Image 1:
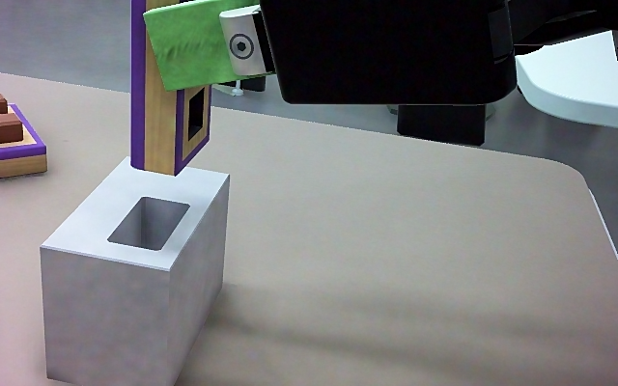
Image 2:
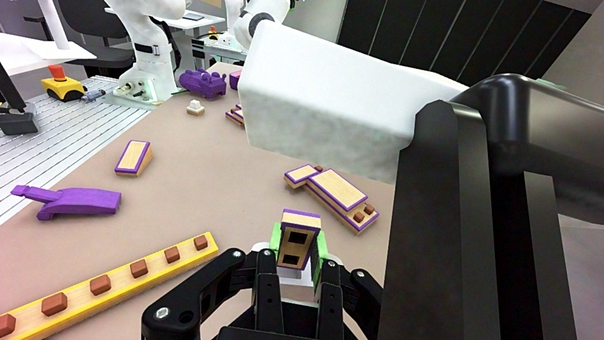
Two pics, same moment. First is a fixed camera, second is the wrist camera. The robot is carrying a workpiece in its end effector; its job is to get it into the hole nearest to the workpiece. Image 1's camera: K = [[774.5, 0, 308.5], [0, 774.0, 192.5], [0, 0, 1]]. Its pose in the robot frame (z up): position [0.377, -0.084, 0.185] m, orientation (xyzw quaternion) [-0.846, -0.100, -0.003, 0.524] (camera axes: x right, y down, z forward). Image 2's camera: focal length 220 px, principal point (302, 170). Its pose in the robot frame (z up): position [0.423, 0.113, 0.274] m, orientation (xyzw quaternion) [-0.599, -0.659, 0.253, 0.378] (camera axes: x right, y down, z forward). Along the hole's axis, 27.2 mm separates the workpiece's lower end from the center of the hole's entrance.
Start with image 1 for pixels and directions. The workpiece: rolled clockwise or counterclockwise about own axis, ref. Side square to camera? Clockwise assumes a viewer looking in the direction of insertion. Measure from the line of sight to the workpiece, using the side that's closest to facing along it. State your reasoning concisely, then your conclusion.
Across its leading end, its midline runs from (148, 150) to (194, 159)
Square to the camera, that would run from (147, 154) to (195, 155)
So it's rolled about 20° clockwise
So: Clockwise
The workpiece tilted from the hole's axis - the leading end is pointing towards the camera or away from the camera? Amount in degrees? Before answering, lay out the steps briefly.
If it were straight, the workpiece would be seen about 65° from end-on
It's seen about 66° from end-on
Its top leans 66 - 65 = 1° away from the camera, so its leading end points towards the camera
So: Towards, 1°
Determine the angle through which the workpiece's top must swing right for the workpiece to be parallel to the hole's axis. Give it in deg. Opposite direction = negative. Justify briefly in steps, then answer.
Leading end at (171, 155)
50 mm back along its center line: (175, 2)
If it were straight, that would be at (176, 3)
The difference has a component of 0.7 px left
At about 3.4 px/mm, that's 0.7 / 3.4 = 0.2 mm
Its top leans asin(0.2 / 50) = 0° that way
So: 0
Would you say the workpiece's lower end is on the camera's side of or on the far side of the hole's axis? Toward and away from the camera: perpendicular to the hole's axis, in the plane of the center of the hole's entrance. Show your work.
Image 1: leading end at (171, 155), hole at (150, 222)
Image 2: leading end at (288, 261), hole at (285, 269)
Let g be the gap along the axis, d the offset away from image 1's camera, and s the offset to the right in image 1
s ≈ 6.3 mm
In image 1 it looks 22.0 mm out along the axis: 0.87 g + 0.5 d - 0.01 s = 22.0
In image 2 it looks 0.6 mm across the axis (right is positive): 0.86 d + 0.51 s = 0.6
Solving: g = 27.1 mm, d = -3.0 mm
So: Camera's side
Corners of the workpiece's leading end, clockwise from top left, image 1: (129, 169), (166, 134), (209, 142), (177, 178)
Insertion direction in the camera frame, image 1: [-0.11, 0.89, 0.45]
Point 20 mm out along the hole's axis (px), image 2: (288, 258)
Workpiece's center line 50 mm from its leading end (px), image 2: (298, 228)
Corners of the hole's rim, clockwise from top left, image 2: (270, 259), (301, 262), (301, 279), (268, 276)
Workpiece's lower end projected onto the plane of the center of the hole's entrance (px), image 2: (284, 275)
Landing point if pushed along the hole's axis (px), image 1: (169, 226)
